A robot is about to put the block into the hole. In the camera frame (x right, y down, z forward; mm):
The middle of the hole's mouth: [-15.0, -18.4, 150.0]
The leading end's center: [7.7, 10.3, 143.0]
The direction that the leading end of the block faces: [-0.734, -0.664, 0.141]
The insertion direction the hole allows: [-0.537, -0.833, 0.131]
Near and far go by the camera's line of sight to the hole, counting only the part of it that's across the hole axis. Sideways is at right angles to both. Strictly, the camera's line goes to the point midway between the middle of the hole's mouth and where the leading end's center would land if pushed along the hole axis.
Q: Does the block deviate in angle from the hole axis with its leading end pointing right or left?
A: Left
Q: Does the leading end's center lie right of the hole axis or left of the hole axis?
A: Right
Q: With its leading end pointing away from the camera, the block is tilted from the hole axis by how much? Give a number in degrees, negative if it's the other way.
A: 1
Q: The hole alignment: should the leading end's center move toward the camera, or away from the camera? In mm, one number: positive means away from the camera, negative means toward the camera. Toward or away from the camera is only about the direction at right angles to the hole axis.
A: 2.2
